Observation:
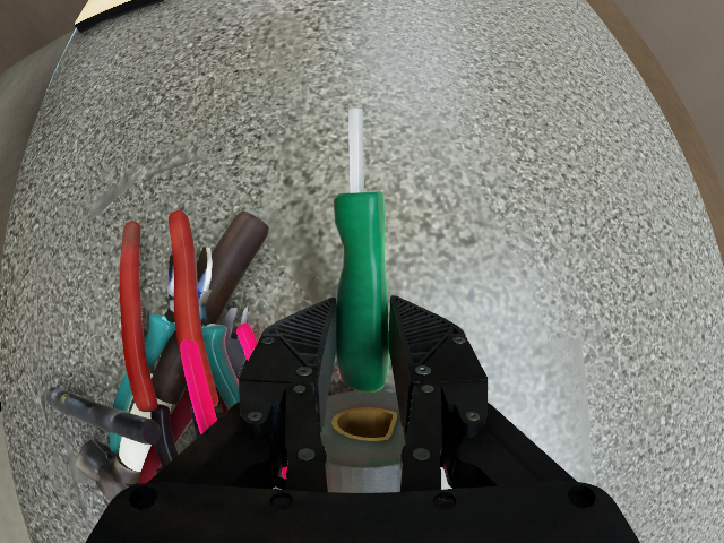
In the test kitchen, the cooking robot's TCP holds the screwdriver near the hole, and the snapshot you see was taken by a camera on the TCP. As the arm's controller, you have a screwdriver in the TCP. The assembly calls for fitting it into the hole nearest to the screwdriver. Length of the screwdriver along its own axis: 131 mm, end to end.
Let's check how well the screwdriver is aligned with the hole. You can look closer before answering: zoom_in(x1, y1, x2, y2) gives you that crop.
zoom_in(270, 253, 560, 543)
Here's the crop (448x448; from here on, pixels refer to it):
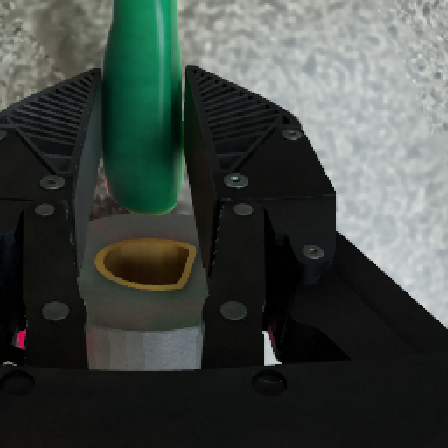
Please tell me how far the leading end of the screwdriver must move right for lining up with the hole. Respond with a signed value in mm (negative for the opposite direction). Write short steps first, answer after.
Leading end at (148, 207), hole at (149, 261)
Gap along the axis ≈ 15.9 mm
Pushed straight in, it lands at (149, 248)
Its miss has a component of 0.4 px left
Scale that way ≈ 3.06 px/mm
Offset = 0.4 / 3.06 = 0.1 mm
So: 0.1
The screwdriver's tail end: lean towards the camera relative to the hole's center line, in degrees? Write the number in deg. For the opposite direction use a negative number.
5
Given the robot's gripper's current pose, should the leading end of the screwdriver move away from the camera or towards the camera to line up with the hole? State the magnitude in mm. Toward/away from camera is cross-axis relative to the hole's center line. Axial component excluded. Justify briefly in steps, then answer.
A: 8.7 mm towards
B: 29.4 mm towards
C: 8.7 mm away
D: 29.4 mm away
Leading end at (148, 207), hole at (149, 261)
Gap along the axis ≈ 15.9 mm
Pushed straight in, it lands at (149, 248)
Its miss has a component of 13.6 px away from the camera
Scale that way ≈ 1.57 px/mm
Offset = 13.6 / 1.57 = 8.7 mm
So: A
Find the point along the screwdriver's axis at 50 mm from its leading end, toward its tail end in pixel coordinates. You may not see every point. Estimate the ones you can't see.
(144, 60)
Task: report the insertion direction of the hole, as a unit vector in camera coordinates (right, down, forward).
[0.01, 0.99, 0.15]
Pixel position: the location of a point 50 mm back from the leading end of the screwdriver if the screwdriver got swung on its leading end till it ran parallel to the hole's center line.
(146, 56)
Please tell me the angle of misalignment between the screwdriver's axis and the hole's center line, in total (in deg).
6°
